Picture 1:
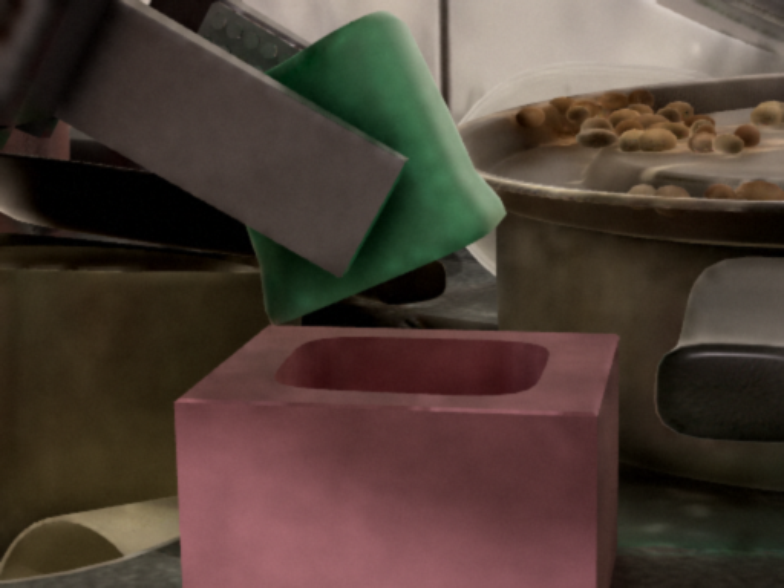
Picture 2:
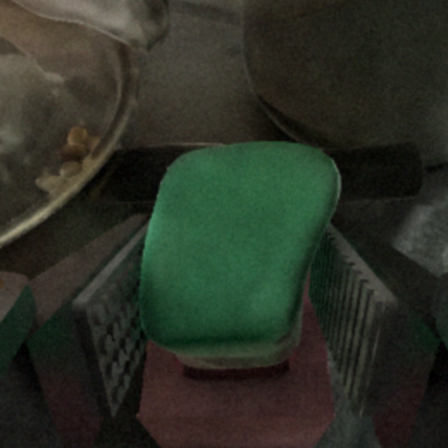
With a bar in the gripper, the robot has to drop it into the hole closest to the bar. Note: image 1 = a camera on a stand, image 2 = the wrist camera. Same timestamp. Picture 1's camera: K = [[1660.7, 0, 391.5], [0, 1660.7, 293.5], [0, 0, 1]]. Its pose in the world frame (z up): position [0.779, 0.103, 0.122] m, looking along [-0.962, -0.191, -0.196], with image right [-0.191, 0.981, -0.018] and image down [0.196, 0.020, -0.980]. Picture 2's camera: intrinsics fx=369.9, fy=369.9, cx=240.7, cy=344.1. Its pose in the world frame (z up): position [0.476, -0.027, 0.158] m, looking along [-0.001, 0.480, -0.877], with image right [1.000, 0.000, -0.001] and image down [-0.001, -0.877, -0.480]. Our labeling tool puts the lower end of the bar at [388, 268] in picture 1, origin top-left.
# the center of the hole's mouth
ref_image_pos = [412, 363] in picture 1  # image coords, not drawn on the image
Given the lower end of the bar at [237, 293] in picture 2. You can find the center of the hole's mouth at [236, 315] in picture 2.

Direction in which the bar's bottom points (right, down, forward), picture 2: [0.00, 0.09, 1.00]
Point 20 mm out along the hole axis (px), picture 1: [410, 261]
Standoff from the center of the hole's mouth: 1.86 cm
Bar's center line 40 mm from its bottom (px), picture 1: [301, 74]
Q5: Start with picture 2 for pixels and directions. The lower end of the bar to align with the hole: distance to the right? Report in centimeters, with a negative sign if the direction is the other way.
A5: -0.04
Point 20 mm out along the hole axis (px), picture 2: [236, 280]
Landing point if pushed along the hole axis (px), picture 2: [238, 325]
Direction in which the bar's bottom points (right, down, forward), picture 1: [0.41, 0.91, 0.11]
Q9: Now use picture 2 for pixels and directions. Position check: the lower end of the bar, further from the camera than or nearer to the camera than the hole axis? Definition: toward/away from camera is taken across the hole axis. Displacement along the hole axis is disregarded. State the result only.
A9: Nearer
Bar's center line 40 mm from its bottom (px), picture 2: [236, 249]
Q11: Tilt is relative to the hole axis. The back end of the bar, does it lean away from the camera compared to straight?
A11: No
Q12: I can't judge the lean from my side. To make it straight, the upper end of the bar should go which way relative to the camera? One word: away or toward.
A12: away
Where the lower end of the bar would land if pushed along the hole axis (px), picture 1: [390, 363]
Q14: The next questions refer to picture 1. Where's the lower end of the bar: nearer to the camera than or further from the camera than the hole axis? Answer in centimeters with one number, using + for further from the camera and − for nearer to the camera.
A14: 0.03
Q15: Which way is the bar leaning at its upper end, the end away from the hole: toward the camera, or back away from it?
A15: Back away from it
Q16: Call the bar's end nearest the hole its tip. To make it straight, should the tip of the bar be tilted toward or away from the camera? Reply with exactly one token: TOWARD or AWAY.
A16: AWAY
